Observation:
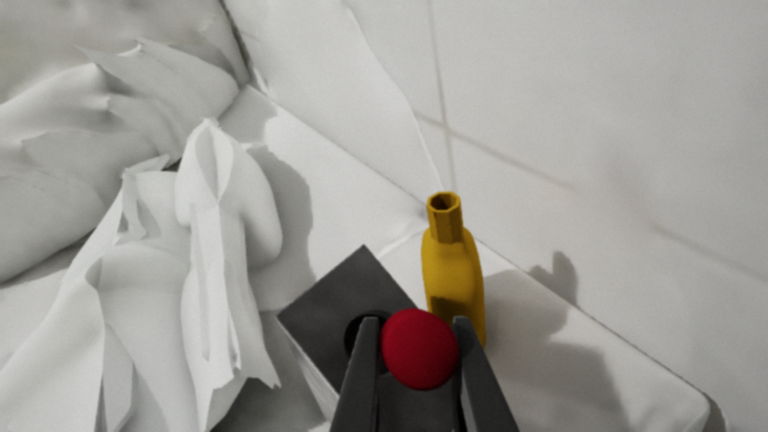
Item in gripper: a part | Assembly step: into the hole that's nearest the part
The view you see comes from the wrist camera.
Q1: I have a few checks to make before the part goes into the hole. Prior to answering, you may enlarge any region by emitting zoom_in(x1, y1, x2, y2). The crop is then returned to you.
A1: zoom_in(300, 260, 460, 420)
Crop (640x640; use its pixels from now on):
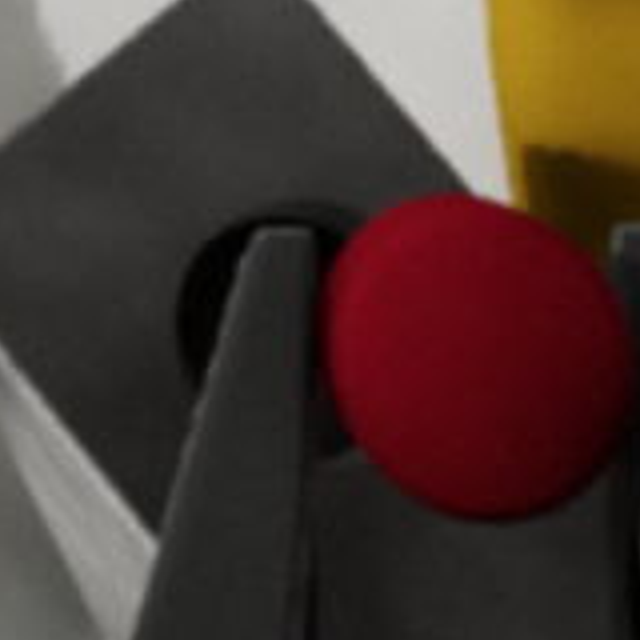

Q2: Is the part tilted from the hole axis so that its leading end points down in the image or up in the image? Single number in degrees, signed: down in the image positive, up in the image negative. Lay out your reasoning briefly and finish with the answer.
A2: Leading end at (459, 342)
20 mm back along its center line: (510, 365)
If it were straight, that would be at (542, 327)
The difference has a component of 38.4 px down in the image
At about 20.19 px/mm, that's 38.4 / 20.19 = 1.9 mm
Its rear end leans asin(1.9 / 20) = 5° that way, so its leading end points up in the image
=> -5

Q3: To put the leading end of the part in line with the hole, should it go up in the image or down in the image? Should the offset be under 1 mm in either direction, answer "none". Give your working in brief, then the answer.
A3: Leading end at (459, 342), hole at (306, 334)
Gap along the axis ≈ 28.4 mm
Pushed straight in, it lands at (378, 357)
Its miss has a component of 23.4 px down in the image
Scale that way ≈ 14.03 px/mm
Offset = 23.4 / 14.03 = 1.7 mm
=> Up

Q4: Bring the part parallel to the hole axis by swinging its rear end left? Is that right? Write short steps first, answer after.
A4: Leading end at (459, 342)
20 mm back along its center line: (510, 365)
If it were straight, that would be at (542, 327)
The difference has a component of 31.7 px left
At about 19.08 px/mm, that's 31.7 / 19.08 = 1.7 mm
Its rear end leans asin(1.7 / 20) = 5° that way, so its leading end points right
=> No
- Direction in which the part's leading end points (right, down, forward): [-0.07, 0.19, 0.98]
